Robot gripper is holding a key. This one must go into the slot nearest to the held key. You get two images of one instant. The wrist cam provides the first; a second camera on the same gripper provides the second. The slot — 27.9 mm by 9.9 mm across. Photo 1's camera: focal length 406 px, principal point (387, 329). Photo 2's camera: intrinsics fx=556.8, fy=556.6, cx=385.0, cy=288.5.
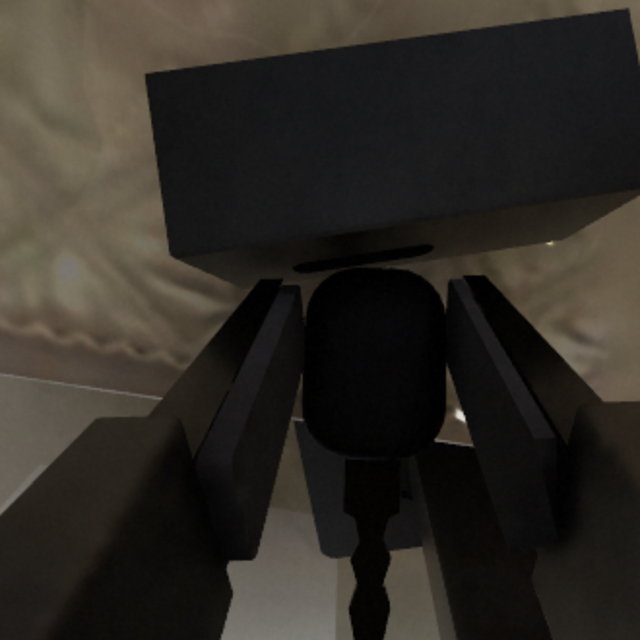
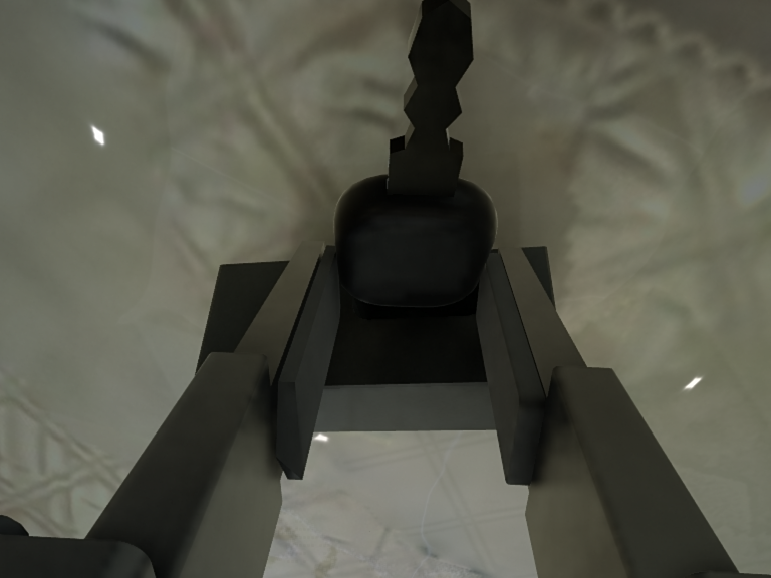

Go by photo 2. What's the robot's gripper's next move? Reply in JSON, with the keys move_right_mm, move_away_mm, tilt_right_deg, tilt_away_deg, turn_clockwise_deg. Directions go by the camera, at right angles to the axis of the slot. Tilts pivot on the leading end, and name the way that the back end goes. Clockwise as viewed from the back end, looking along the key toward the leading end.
{"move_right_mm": 2.3, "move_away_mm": -0.2, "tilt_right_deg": -9, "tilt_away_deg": 7, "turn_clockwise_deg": 0}

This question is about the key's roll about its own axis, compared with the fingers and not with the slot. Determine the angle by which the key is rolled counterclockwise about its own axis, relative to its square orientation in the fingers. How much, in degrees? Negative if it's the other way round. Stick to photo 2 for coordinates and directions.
1
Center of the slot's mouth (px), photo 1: (363, 259)
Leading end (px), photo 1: (377, 269)
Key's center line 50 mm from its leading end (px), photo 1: (370, 539)
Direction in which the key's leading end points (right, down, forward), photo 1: [0.02, -0.99, 0.14]
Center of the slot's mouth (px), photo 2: (417, 297)
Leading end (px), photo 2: (405, 292)
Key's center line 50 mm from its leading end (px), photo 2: (431, 122)
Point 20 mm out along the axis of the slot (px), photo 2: (406, 241)
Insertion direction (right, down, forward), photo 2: [0.14, 0.52, 0.84]
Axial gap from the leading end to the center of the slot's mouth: 2 mm
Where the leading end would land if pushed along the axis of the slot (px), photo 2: (406, 298)
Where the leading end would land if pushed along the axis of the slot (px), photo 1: (375, 257)

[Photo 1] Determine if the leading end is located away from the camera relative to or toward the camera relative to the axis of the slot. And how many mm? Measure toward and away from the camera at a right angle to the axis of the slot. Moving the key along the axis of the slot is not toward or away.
0 mm
